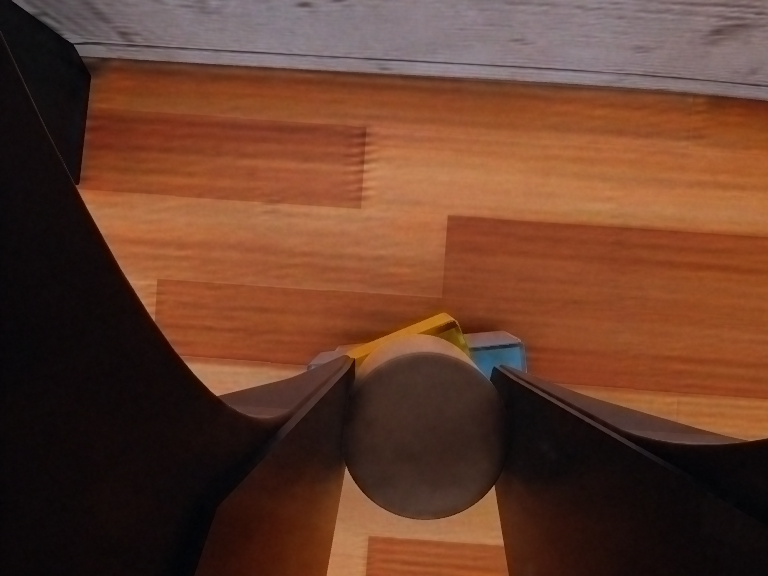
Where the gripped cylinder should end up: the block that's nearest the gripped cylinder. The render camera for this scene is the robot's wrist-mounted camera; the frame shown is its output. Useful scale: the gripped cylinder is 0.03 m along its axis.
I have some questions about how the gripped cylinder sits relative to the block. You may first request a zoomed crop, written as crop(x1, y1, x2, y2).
crop(240, 226, 590, 576)
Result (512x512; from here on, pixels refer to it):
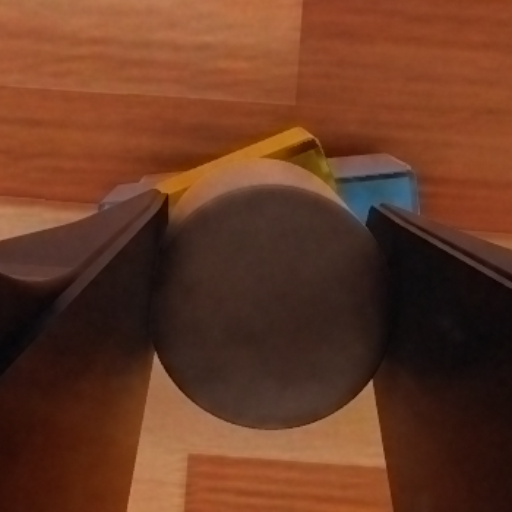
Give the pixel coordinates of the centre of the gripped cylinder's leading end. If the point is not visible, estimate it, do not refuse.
(259, 254)
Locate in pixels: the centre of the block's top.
(263, 259)
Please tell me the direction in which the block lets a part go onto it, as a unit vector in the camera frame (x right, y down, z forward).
[0.02, -0.02, 1.00]
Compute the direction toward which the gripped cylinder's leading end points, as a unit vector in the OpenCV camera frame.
[0.01, -0.03, 1.00]
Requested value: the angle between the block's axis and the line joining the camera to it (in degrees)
12
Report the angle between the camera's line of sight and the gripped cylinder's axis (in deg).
12
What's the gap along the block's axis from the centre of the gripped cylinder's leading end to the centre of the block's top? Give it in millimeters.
Can't tell exactly when looking along the axis: about 0 to 11 mm. A side view would help.
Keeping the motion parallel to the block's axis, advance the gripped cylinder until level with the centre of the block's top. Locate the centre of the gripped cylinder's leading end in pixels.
(258, 248)
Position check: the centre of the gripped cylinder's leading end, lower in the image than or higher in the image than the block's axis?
higher
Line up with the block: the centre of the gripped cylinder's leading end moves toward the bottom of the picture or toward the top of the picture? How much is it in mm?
1.6 mm down
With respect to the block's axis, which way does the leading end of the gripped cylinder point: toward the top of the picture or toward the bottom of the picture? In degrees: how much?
0°
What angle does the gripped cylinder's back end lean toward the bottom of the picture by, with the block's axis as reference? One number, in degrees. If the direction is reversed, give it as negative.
0
